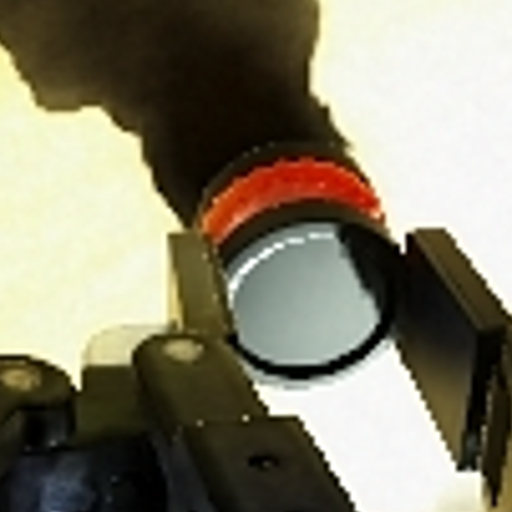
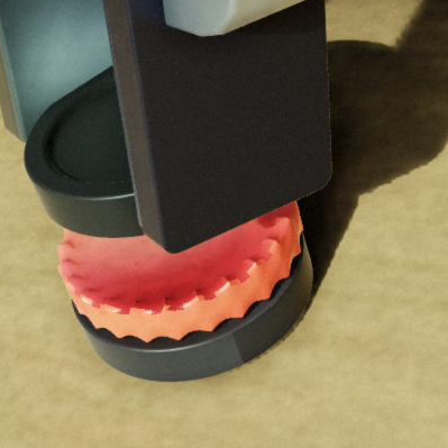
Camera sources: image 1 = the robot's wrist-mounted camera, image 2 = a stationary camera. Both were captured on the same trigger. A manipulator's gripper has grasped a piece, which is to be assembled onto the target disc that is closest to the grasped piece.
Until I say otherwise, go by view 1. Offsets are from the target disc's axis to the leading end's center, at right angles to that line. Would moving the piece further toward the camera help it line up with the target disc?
No
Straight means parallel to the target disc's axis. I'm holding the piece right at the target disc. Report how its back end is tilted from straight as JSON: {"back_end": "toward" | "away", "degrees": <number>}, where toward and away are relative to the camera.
{"back_end": "toward", "degrees": 2}
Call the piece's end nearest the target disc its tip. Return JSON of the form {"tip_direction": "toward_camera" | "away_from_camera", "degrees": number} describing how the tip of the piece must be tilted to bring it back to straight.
{"tip_direction": "toward_camera", "degrees": 2}
